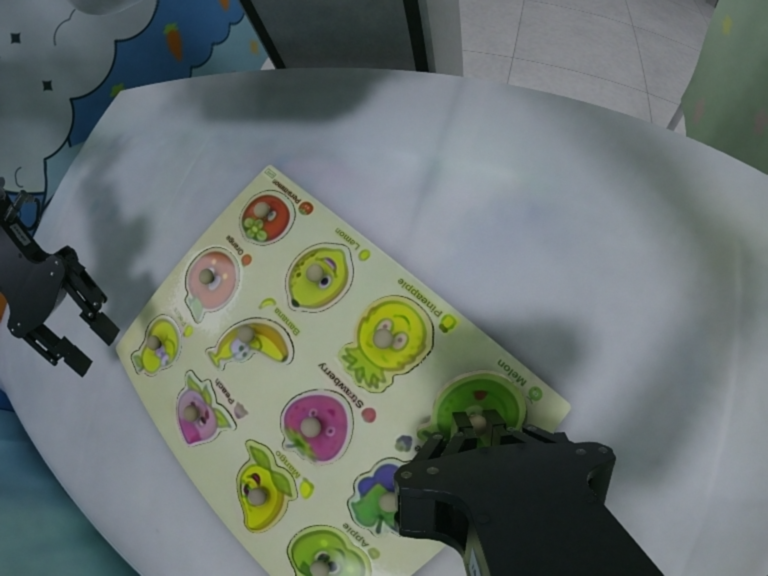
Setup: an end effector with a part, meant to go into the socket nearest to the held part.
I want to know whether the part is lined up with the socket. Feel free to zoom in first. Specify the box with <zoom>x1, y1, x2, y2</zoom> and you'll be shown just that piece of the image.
<zoom>360, 310, 560, 510</zoom>
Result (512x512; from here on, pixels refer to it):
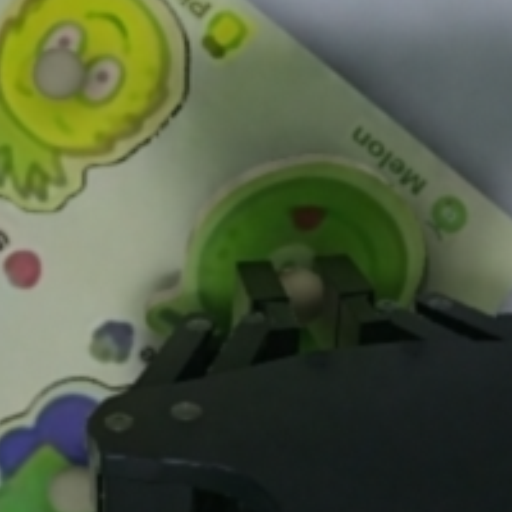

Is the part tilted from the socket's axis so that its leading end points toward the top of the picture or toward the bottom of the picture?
up

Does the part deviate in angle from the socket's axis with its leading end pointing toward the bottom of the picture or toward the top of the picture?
up

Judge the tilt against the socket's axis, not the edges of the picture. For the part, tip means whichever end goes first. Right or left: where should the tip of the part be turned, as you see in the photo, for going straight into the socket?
right

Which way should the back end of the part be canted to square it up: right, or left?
It should be canted left.

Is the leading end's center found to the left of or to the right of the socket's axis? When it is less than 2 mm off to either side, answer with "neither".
left

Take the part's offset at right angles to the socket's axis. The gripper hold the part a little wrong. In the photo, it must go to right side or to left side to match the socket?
Right side

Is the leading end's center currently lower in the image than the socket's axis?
no

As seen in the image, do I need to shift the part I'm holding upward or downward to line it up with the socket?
downward

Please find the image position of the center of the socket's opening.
(298, 287)

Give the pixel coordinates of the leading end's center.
(283, 284)

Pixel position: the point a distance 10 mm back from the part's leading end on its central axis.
(293, 311)

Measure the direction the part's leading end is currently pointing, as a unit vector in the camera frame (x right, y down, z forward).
[0.01, -0.23, 0.97]

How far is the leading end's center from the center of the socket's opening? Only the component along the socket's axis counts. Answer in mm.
Unclear from nearly end-on: roughly 8 to 31 mm. A look from the side would help.

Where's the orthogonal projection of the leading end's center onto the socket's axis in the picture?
(303, 292)

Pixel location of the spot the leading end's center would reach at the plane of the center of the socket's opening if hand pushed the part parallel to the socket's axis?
(280, 281)
